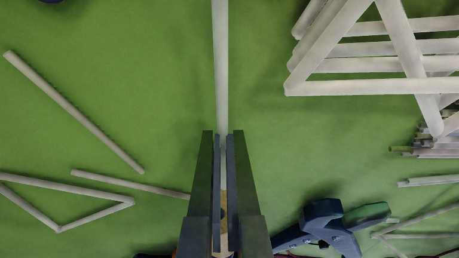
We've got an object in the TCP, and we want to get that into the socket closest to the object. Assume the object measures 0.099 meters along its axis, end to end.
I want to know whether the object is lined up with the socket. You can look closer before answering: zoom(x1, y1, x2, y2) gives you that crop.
zoom(180, 140, 280, 240)
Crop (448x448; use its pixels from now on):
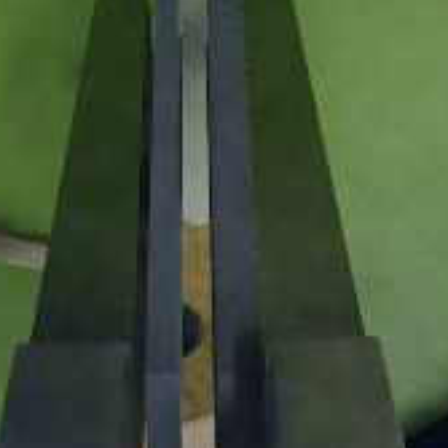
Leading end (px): (197, 211)
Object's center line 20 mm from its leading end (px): (195, 121)
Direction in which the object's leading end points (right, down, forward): [-0.01, 0.65, 0.76]
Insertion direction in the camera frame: [0.02, 0.66, 0.75]
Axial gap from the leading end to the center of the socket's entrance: 18 mm
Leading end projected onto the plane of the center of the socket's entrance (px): (202, 280)
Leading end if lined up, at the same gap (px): (165, 265)
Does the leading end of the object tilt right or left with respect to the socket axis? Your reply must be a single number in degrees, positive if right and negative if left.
-1
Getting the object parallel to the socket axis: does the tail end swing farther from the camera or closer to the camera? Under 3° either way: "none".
none
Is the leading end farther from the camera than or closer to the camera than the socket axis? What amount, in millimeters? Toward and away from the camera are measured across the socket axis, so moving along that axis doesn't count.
6 mm farther
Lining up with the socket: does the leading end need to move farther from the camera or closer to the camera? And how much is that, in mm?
6 mm closer
